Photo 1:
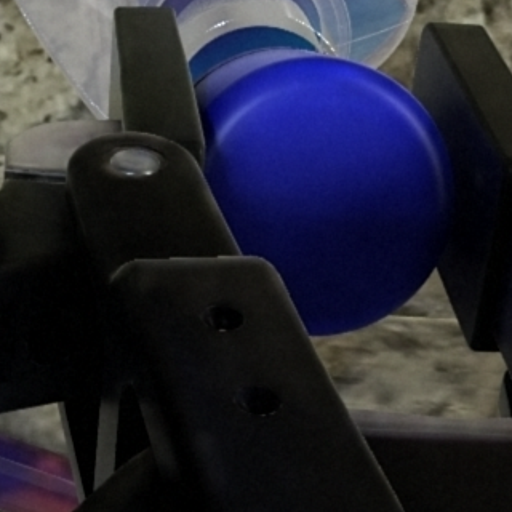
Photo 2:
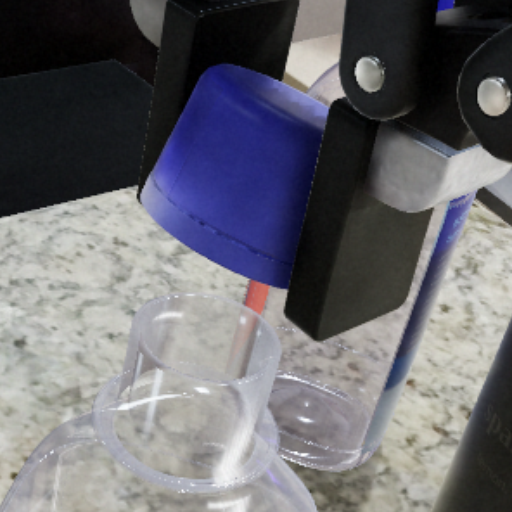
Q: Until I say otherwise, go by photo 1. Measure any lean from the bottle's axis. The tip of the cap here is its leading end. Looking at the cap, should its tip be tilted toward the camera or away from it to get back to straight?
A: toward
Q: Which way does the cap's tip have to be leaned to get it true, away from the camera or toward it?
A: Toward
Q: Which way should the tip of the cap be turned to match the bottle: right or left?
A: Right
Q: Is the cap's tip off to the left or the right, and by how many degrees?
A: The left, 8°
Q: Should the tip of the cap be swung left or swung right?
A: It should be swung right.
